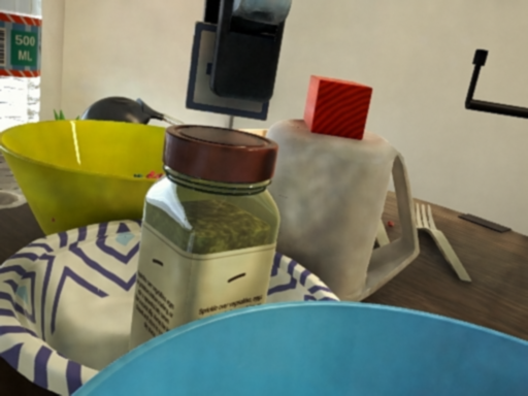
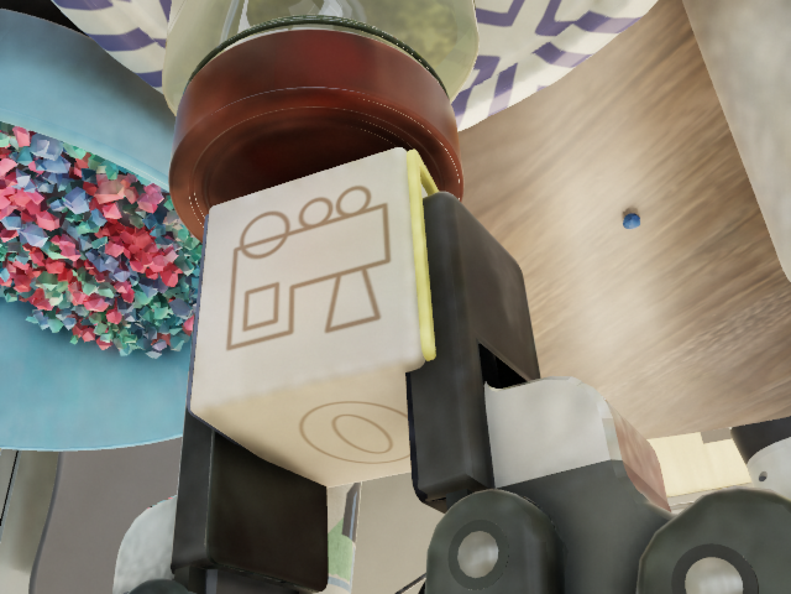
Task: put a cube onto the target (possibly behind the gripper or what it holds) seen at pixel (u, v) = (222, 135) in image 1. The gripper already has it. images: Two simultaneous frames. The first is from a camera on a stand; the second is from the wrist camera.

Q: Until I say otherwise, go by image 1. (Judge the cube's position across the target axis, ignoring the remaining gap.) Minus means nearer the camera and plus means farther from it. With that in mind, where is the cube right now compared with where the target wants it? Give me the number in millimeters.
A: +5.5 mm
